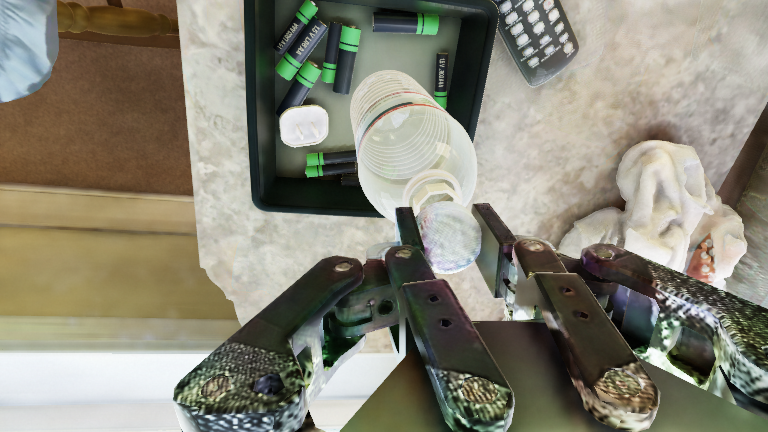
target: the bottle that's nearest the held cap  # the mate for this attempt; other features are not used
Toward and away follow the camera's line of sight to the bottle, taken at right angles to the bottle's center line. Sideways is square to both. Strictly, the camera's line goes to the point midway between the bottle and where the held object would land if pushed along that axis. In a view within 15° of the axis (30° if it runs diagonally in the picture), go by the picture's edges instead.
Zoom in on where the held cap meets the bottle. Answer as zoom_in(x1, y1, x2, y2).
zoom_in(380, 170, 500, 290)
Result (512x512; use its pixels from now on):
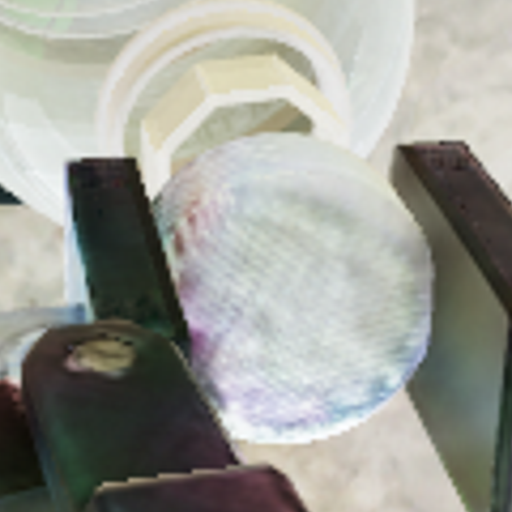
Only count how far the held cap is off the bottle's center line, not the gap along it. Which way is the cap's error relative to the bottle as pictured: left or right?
Left
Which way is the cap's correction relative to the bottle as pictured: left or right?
Right
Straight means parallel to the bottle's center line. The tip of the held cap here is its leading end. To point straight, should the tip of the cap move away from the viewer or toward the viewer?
toward
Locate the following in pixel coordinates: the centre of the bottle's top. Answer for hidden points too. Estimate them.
(251,177)
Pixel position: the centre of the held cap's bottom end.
(269,269)
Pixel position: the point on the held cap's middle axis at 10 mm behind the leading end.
(291,312)
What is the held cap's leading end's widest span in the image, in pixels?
290 px
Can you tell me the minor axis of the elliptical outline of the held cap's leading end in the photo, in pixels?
262 px
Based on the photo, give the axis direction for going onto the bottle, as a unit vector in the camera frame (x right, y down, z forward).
[-0.11, -0.47, 0.87]
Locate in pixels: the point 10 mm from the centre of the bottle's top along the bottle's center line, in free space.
(275,224)
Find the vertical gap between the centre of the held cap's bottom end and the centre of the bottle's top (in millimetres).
20.0 mm
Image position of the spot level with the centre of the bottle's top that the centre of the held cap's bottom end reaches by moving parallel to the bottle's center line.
(223,170)
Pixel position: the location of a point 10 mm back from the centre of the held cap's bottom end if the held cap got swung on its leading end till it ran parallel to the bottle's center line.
(297,327)
